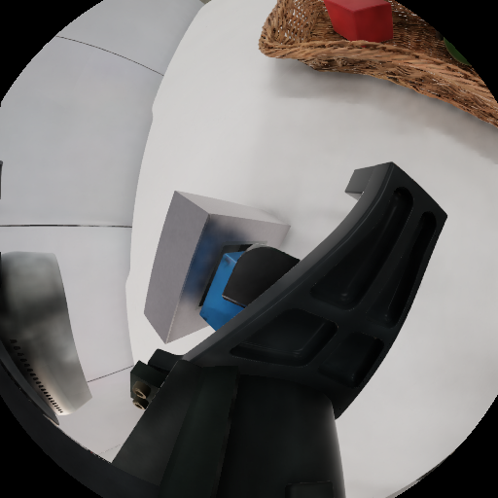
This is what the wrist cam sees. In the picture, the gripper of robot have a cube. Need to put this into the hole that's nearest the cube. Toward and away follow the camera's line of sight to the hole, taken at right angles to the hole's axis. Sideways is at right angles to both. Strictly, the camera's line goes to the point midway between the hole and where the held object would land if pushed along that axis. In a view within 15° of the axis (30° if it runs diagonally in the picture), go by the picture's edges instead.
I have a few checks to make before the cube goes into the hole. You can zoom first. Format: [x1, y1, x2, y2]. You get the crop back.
[150, 220, 290, 360]
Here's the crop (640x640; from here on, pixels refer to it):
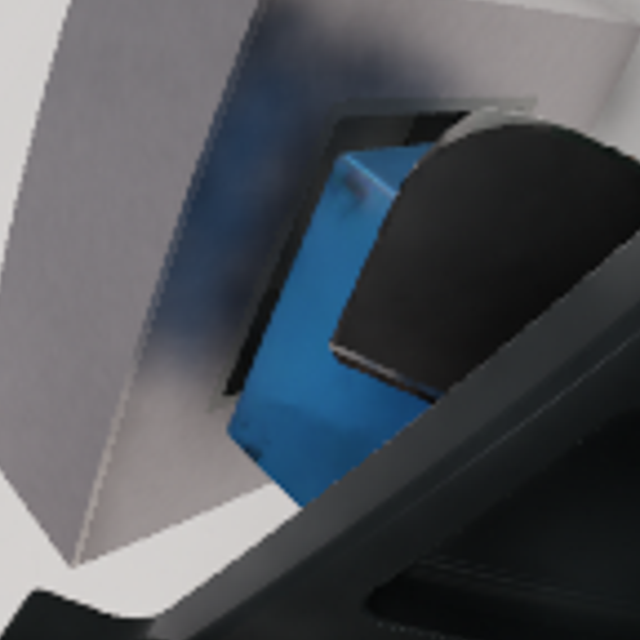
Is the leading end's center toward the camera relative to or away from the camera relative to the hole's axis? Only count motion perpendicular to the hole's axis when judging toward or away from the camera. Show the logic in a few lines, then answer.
Leading end at [384, 275], hole at [382, 246]
Gap along the axis ≈ 5.3 mm
Pushed straight in, it lands at [361, 255]
Its miss has a component of 10.9 px toward the camera
Scale that way ≈ 2.75 px/mm
Offset = 10.9 / 2.75 = 4.0 mm
Answer: toward
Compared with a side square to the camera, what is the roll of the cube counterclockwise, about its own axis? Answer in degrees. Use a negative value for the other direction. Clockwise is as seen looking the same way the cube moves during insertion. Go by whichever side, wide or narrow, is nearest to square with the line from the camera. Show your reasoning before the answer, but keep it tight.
Across its leading end, its midline runs from [330, 390] to [447, 138]
Square to the camera, that would run from [284, 395] to [483, 154]
So it's rolled about 32° counterclockwise
Answer: 32
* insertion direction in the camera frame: [-0.73, -0.52, 0.45]
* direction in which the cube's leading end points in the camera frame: [-0.73, -0.51, 0.46]
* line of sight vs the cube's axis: 65°
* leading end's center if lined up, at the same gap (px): [405, 265]
